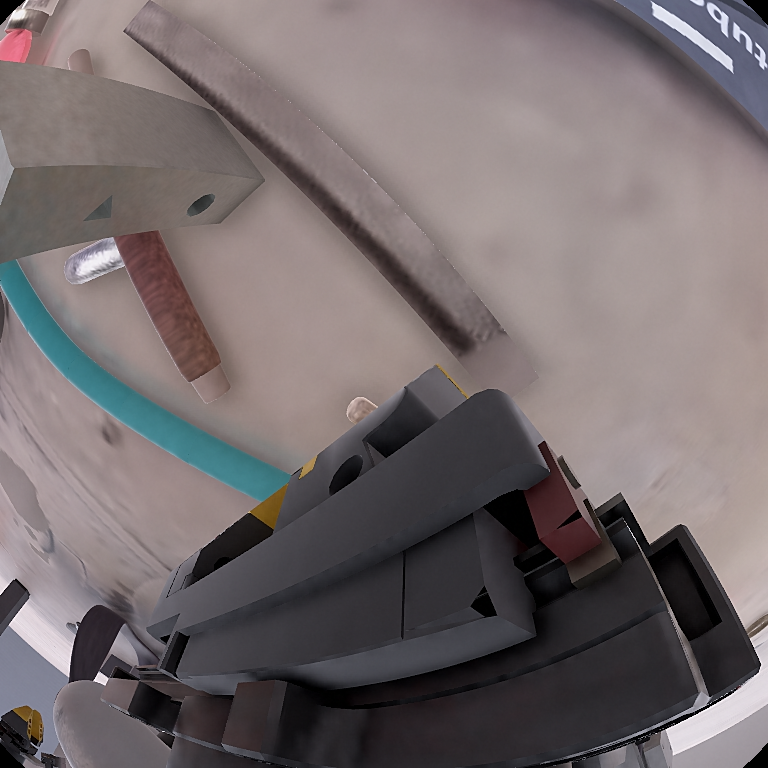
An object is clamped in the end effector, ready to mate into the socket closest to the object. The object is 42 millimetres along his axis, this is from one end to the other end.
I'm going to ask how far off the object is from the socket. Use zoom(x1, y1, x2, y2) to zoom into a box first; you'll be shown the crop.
zoom(120, 190, 460, 530)
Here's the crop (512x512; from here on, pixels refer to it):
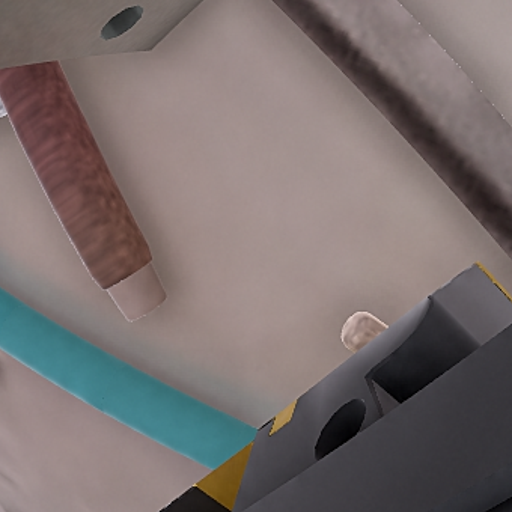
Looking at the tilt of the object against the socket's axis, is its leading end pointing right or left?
Left
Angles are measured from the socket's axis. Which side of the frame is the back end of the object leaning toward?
Right
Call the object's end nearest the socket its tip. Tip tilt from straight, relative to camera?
16° toward the camera.
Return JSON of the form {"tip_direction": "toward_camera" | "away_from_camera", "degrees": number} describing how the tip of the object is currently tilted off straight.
{"tip_direction": "toward_camera", "degrees": 16}
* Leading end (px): (351, 326)
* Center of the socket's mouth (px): (121, 22)
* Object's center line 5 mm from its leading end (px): (370, 338)
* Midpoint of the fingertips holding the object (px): (415, 357)
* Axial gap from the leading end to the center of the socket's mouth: 7.3 cm
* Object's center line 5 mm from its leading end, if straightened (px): (366, 346)
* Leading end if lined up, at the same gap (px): (345, 334)
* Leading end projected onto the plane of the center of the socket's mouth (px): (131, 20)
